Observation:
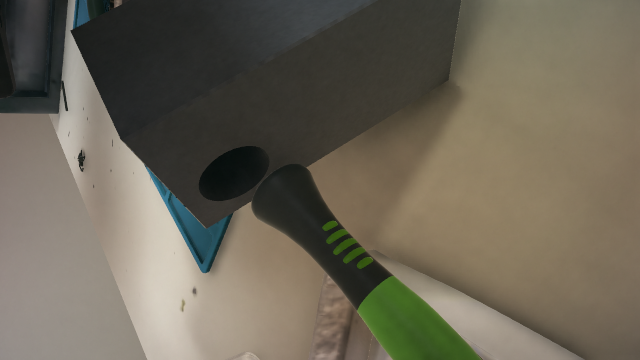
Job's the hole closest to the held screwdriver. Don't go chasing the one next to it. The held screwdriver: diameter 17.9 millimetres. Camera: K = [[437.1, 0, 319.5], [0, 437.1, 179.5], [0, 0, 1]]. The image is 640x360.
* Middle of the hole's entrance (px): (235, 174)
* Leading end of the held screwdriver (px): (276, 186)
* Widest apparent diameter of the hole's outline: 78 px
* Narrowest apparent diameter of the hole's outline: 45 px
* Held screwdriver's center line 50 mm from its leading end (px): (419, 340)
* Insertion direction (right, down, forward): [-0.52, -0.70, 0.48]
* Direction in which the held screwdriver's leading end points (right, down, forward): [-0.64, -0.63, 0.45]
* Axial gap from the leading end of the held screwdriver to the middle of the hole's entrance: 10.7 mm
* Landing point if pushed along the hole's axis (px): (257, 158)
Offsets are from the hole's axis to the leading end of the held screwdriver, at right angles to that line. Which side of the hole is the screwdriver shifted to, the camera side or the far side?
The camera side, 1.0 mm.
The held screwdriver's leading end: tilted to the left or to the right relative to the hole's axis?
Left
